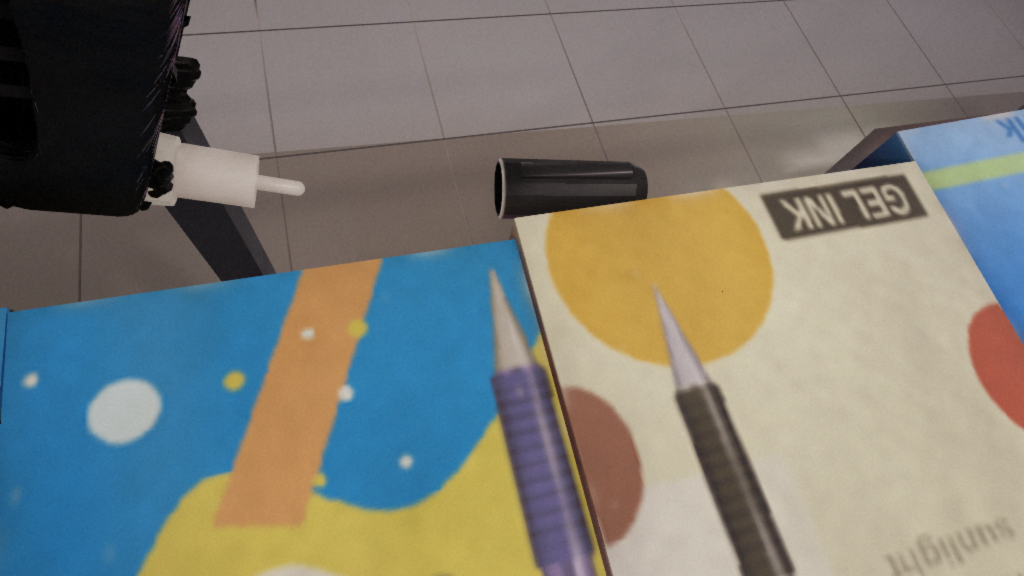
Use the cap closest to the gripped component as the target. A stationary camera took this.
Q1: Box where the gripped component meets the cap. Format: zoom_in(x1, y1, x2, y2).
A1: zoom_in(20, 0, 570, 550)
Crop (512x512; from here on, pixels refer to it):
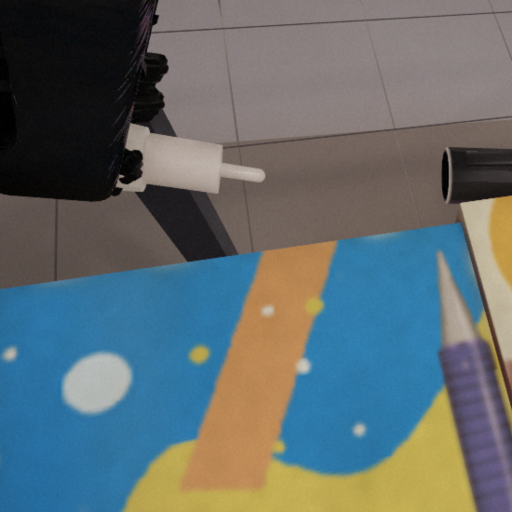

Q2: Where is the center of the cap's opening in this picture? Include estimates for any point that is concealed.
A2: (445, 175)

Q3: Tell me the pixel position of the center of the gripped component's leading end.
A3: (265, 176)

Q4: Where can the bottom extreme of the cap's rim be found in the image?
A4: (445, 199)

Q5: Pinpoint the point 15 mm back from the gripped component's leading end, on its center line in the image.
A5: (157, 159)

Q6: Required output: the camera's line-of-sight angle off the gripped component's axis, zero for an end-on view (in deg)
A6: 88 deg

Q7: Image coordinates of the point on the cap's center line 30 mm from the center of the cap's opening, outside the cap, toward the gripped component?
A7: (275, 174)

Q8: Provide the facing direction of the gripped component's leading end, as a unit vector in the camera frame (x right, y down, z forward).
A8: [0.92, 0.10, 0.38]

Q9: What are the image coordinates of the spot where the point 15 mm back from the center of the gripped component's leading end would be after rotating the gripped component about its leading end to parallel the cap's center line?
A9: (163, 175)

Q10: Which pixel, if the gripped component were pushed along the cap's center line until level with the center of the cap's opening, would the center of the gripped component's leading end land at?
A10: (452, 177)

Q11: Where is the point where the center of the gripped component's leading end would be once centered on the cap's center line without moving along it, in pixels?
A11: (273, 174)

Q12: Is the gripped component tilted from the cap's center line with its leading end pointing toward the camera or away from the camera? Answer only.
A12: away

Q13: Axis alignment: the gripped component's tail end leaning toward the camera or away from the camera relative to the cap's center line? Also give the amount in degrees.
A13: toward, 12 deg

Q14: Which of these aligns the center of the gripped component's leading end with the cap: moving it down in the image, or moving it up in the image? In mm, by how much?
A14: 0 mm

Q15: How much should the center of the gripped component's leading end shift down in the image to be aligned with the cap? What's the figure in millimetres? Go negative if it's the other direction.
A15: 0

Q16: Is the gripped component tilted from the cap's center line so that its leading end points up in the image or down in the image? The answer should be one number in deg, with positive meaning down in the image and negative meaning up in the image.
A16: 9

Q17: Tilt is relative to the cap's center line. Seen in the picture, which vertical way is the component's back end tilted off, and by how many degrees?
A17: Up, 9°

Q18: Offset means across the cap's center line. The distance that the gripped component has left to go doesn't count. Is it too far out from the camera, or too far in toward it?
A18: Too far in toward the camera, 9 mm.

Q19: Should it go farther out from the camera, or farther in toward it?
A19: Farther out from the camera, 9 mm.
